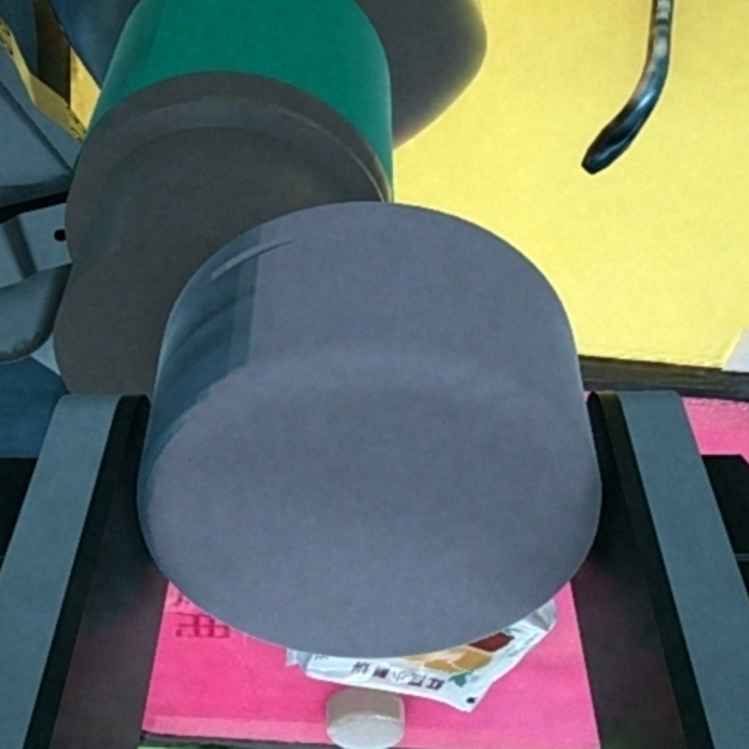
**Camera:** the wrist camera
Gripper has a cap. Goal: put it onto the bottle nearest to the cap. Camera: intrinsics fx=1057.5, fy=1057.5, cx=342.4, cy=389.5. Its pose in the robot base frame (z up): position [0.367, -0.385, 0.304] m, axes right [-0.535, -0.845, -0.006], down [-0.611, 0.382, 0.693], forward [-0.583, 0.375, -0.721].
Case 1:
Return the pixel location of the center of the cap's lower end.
(367, 372)
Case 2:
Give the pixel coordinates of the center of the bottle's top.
(210, 364)
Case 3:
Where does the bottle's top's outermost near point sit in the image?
(209, 236)
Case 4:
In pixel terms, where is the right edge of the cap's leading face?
(568, 387)
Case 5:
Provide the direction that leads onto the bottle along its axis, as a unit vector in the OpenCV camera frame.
[0.01, -0.69, 0.72]
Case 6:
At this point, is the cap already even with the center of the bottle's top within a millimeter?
no
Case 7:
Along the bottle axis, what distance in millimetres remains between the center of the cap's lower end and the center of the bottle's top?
4.1 mm
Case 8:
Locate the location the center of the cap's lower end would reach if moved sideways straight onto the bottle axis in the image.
(206, 392)
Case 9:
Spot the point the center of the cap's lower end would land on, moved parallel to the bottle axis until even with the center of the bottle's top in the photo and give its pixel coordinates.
(367, 344)
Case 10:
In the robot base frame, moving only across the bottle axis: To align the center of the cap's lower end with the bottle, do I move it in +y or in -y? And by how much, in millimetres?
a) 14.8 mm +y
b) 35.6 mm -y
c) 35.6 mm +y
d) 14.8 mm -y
a
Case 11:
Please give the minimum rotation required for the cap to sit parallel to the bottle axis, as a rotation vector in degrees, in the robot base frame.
[0, -1, 0]
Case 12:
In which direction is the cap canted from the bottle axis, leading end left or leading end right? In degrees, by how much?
right, 1 degree
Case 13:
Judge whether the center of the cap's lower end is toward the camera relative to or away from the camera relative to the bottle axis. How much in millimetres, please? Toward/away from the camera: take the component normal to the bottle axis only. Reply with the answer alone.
toward, 4.1 mm
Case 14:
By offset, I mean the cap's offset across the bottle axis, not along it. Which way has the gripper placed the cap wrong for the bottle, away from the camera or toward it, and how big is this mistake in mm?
Toward the camera, 4.1 mm.
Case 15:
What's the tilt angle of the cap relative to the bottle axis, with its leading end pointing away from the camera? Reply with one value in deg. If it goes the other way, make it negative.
1
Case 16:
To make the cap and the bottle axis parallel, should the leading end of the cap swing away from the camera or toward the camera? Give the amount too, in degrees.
toward, 1 degree
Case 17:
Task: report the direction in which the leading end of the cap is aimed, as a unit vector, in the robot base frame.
[-0.02, 0.00, -1.00]
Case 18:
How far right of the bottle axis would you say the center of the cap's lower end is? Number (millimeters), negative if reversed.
15.5
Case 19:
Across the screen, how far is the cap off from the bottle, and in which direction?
15.5 mm to the right
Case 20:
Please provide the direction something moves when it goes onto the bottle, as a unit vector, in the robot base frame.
[0.00, 0.00, -1.00]
